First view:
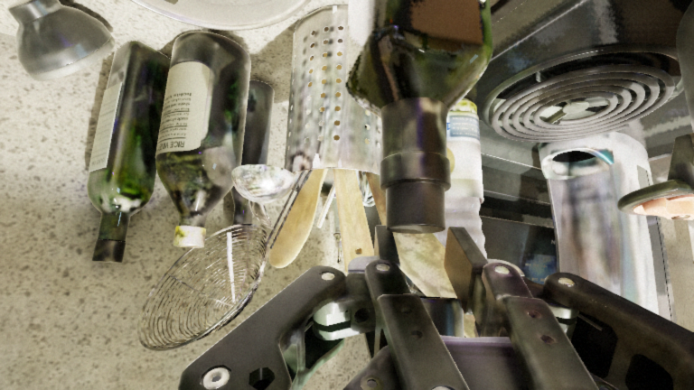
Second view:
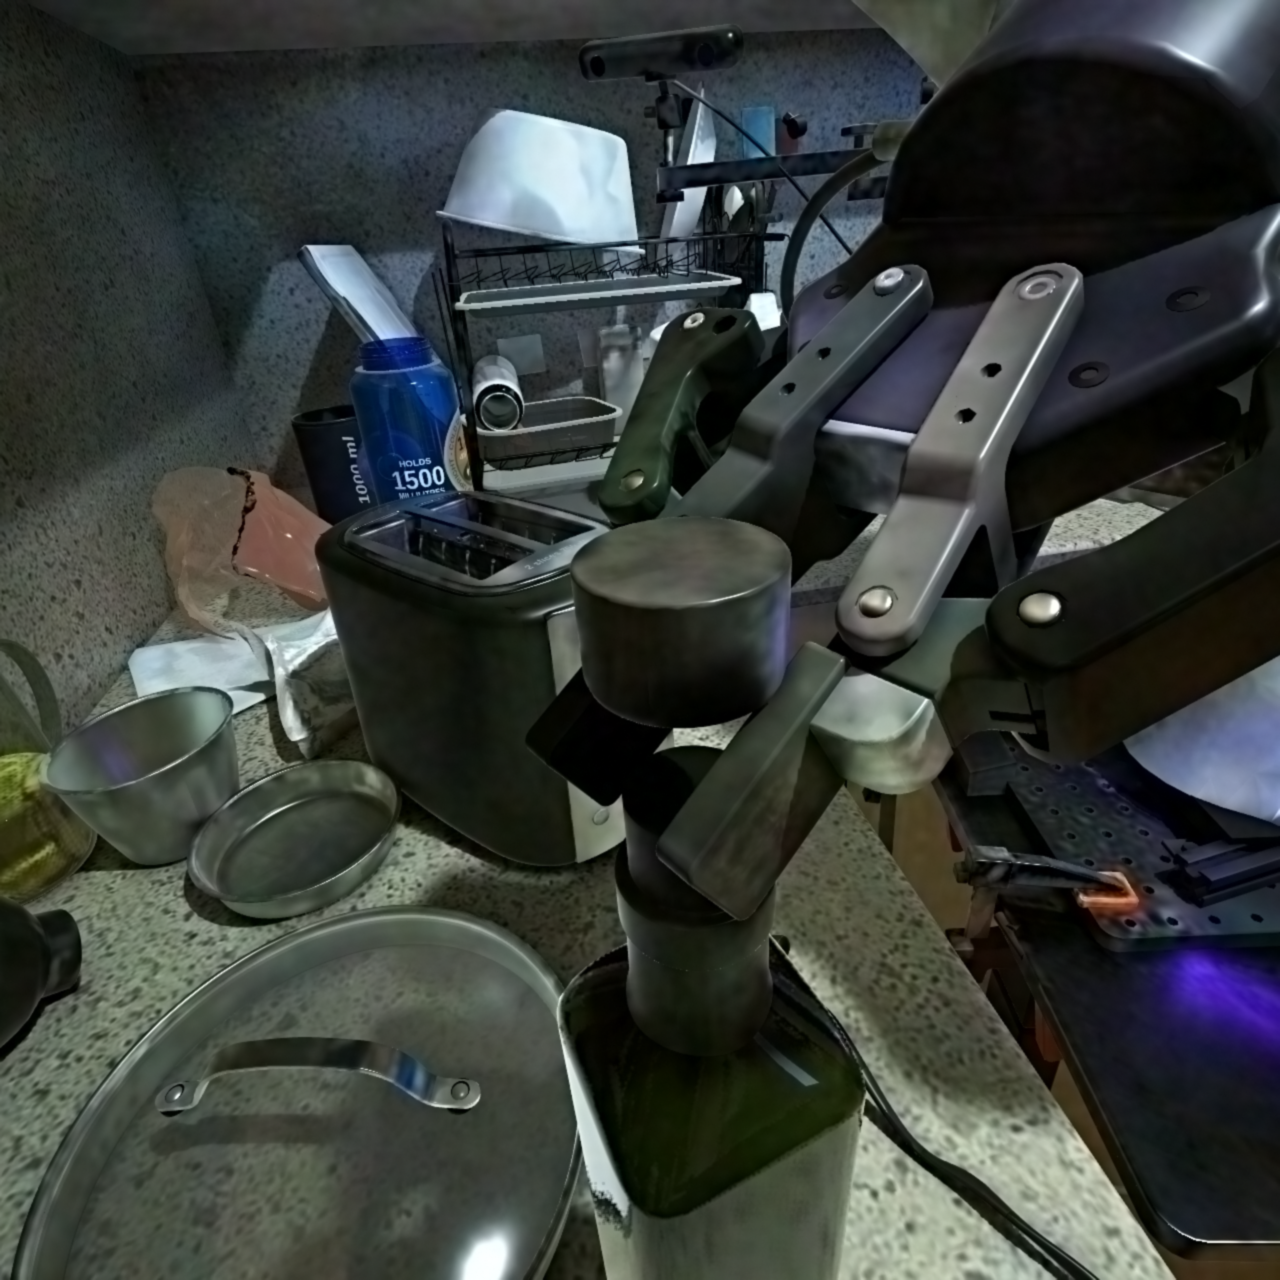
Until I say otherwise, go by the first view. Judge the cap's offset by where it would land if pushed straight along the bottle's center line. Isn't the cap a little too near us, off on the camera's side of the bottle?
No

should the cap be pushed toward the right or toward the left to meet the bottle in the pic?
toward the left

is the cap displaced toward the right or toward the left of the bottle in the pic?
toward the right

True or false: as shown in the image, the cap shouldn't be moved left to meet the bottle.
False
